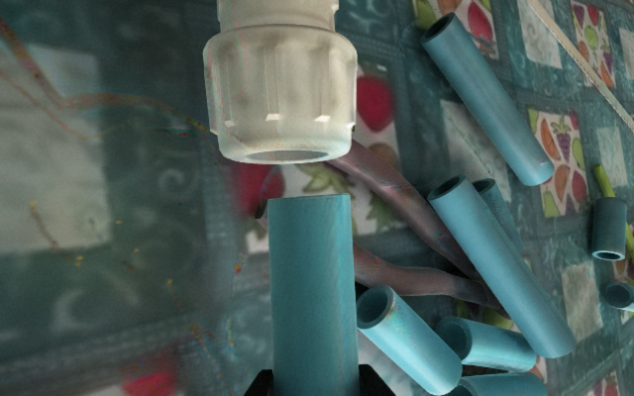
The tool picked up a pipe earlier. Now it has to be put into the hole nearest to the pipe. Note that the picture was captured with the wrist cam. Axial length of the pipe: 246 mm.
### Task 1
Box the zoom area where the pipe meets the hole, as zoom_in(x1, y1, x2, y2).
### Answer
zoom_in(140, 46, 490, 396)
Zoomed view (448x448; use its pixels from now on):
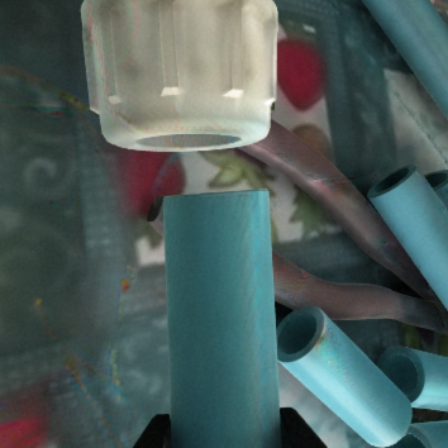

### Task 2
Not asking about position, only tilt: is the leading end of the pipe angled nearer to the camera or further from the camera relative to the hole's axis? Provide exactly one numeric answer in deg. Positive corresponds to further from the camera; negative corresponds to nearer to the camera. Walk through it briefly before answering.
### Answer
If it were straight, the pipe would be seen about 87° from end-on
It's seen about 86° from end-on
Its tail end leans 87 - 86 = 1° nearer to the camera, so its leading end points further from the camera
Final answer: 1

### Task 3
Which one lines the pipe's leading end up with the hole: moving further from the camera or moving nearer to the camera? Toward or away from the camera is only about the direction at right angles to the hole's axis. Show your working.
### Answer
Leading end at [215, 190], hole at [188, 141]
Gap along the axis ≈ 10.9 mm
Pushed straight in, it lands at [213, 135]
Its miss has a component of 5.3 px nearer to the camera
Scale that way ≈ 0.72 px/mm
Offset = 5.3 / 0.72 = 7.4 mm
Final answer: further

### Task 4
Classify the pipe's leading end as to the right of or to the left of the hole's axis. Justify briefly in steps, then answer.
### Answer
Leading end at [215, 190], hole at [188, 141]
Gap along the axis ≈ 10.9 mm
Pushed straight in, it lands at [213, 135]
Its miss has a component of 25.5 px to the right
Scale that way ≈ 4.86 px/mm
Offset = 25.5 / 4.86 = 5.2 mm
Final answer: right

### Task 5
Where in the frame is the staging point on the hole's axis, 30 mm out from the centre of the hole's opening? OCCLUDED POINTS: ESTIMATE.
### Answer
[193, 283]

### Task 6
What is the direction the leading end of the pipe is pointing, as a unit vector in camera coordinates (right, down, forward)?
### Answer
[-0.04, -1.00, 0.05]

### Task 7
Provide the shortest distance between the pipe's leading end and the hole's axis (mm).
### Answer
9.0
